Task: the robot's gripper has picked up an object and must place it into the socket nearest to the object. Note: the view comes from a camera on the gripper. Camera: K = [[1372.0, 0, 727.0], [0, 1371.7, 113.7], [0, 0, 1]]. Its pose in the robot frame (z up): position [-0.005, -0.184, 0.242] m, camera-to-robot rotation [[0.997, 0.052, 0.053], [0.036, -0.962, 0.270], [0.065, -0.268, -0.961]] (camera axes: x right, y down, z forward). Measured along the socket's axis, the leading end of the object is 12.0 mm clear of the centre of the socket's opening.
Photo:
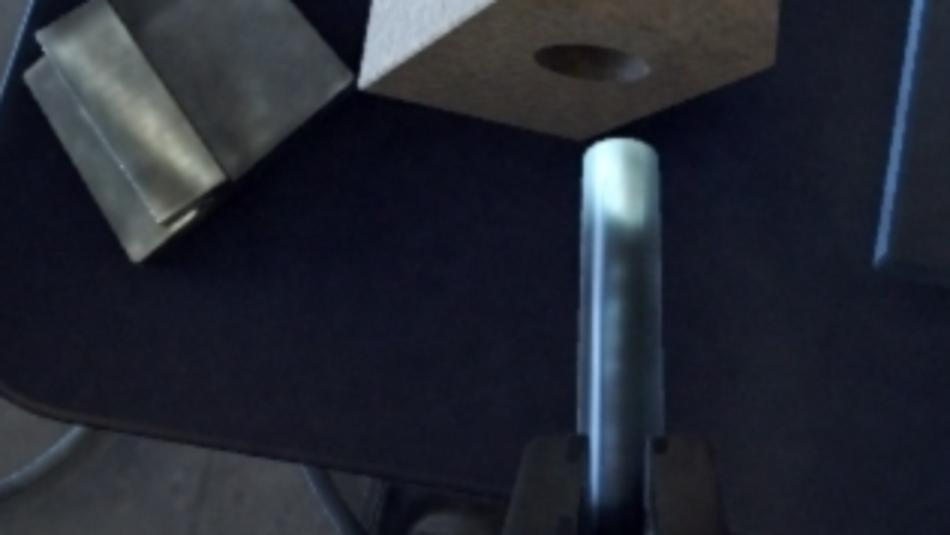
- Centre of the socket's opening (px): [591, 63]
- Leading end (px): [621, 157]
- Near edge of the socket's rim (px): [592, 45]
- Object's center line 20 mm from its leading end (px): [620, 289]
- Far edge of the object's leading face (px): [619, 178]
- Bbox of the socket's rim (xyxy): [533, 44, 649, 81]
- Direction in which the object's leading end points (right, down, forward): [-0.04, -0.80, 0.59]
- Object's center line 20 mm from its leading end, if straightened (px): [604, 307]
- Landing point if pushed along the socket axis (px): [630, 72]
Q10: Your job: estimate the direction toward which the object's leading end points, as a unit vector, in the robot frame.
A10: [-0.05, 0.93, -0.36]
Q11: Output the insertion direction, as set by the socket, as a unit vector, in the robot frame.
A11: [0.05, 1.00, 0.00]
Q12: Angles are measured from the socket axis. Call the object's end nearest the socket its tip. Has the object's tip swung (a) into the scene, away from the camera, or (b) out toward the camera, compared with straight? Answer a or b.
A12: a
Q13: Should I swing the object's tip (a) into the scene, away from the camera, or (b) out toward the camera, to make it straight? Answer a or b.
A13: b
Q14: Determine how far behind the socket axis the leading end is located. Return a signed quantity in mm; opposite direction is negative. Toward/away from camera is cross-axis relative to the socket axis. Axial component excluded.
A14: 2.0
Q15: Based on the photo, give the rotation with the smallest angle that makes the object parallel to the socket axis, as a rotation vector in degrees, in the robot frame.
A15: [21, -1, -6]
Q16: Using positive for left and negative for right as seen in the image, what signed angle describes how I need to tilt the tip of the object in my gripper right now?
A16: -5°
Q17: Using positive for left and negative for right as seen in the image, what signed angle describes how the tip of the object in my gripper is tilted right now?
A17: 5°
